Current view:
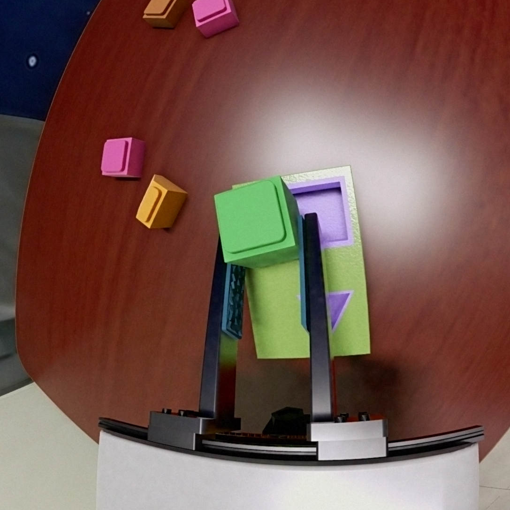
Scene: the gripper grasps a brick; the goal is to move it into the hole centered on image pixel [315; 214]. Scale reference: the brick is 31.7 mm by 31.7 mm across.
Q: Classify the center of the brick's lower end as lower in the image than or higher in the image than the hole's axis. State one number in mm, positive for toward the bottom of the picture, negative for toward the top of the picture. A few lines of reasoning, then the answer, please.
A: Leading end at (274, 234), hole at (315, 214)
Gap along the axis ≈ 5.8 mm
Pushed straight in, it lands at (277, 233)
Its miss has a component of 19.6 px toward the bottom of the picture
Scale that way ≈ 1.79 px/mm
Offset = 19.6 / 1.79 = 10.9 mm
Answer: 10.9
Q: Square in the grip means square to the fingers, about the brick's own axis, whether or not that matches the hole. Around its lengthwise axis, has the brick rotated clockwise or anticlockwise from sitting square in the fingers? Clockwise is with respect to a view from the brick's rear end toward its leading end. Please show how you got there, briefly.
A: Across its leading end, its midline runs from (248, 241) to (302, 227)
Square in the fingers, that would run from (247, 238) to (303, 230)
So it's rolled about 6° anticlockwise
Answer: Anticlockwise
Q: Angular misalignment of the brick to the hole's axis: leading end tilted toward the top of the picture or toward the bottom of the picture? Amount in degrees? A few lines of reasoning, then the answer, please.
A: Leading end at (274, 234)
30 mm back along its center line: (257, 222)
If it were straight, that would be at (258, 236)
The difference has a component of 14.3 px toward the top of the picture
At about 2.22 px/mm, that's 14.3 / 2.22 = 6.4 mm
Its rear end leans asin(6.4 / 30) = 12° that way, so its leading end points toward the bottom of the picture
Answer: 12 deg down
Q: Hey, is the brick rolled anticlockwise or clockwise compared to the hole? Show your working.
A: Across its leading end, its midline runs from (248, 241) to (302, 227)
Matched to the hole, that would run from (247, 237) to (303, 230)
So it's rolled about 7° anticlockwise
Answer: Anticlockwise
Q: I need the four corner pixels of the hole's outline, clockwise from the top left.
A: (282, 190), (340, 181), (348, 240), (290, 247)
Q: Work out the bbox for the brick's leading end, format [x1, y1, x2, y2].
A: [243, 199, 309, 268]
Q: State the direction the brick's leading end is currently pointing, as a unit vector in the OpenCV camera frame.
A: [0.27, 0.12, 0.95]
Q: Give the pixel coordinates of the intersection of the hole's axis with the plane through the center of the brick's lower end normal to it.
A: (313, 214)
